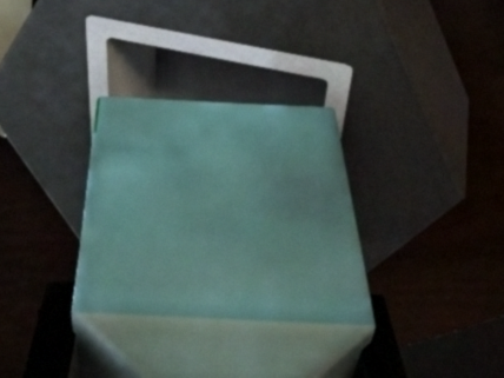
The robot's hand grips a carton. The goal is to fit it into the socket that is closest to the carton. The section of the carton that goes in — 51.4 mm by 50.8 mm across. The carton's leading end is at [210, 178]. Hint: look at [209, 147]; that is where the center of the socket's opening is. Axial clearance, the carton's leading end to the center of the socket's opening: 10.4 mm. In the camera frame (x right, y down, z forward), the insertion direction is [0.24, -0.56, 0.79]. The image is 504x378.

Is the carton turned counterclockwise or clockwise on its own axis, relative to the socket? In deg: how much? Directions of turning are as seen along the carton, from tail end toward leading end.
1° clockwise

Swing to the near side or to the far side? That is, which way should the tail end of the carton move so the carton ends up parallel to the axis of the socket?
near side

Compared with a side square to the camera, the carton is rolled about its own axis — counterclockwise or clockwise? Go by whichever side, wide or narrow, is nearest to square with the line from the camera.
clockwise

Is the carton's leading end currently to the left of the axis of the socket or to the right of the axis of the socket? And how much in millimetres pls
3 mm right

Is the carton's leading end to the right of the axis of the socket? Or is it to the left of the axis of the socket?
right

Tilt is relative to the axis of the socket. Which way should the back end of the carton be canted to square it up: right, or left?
It should be canted left.
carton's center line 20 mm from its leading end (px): [211, 248]
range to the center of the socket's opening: 20.4 cm
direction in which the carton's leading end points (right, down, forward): [-0.03, -0.68, 0.73]
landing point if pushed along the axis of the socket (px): [222, 150]
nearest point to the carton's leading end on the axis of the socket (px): [198, 174]
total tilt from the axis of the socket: 17°
